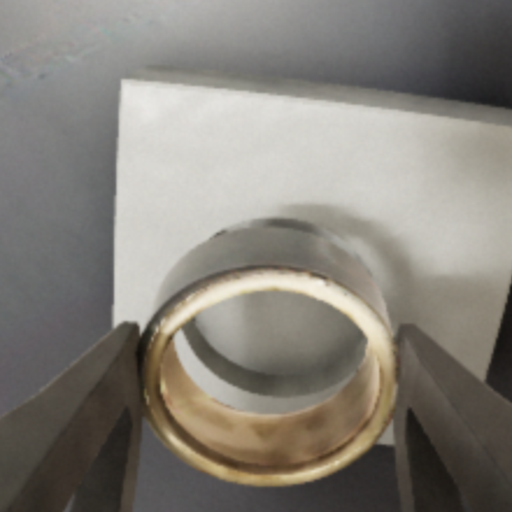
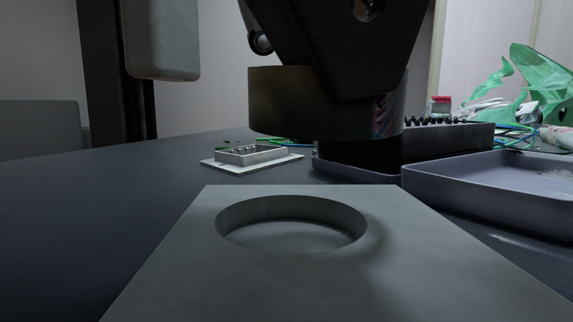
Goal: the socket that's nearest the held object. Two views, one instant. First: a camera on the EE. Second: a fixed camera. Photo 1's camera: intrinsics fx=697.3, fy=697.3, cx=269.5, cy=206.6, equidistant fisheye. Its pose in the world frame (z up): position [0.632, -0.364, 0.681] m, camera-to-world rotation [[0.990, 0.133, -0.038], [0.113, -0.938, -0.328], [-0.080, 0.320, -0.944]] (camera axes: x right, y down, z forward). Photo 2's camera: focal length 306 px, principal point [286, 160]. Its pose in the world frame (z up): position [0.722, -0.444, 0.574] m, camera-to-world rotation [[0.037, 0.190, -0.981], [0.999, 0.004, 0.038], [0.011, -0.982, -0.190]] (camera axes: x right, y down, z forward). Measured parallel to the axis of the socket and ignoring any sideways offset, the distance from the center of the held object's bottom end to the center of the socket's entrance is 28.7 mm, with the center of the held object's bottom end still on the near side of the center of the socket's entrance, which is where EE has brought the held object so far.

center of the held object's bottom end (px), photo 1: [269, 337]
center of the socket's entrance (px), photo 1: [278, 313]
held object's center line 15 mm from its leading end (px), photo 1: [269, 382]
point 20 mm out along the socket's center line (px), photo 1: [271, 357]
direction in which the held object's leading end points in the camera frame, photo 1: [0.00, -0.33, 0.94]
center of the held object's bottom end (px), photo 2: [324, 125]
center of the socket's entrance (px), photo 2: [291, 217]
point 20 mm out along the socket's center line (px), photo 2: [291, 154]
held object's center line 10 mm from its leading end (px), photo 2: [325, 91]
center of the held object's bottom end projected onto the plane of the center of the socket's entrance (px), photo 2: [321, 216]
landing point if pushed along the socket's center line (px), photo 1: [279, 275]
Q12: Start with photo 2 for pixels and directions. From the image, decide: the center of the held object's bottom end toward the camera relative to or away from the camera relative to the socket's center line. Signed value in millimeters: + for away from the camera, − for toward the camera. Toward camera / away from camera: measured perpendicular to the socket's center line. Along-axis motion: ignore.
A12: 2
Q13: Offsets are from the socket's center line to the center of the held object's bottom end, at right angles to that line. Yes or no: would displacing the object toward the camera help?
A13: Yes
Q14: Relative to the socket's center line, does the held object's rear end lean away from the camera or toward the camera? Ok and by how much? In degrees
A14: toward, 5°
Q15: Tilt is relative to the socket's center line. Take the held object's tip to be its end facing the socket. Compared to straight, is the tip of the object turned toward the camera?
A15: No
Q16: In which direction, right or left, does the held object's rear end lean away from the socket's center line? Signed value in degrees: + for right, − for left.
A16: 0
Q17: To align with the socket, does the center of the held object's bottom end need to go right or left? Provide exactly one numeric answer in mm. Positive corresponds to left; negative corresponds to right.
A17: 9
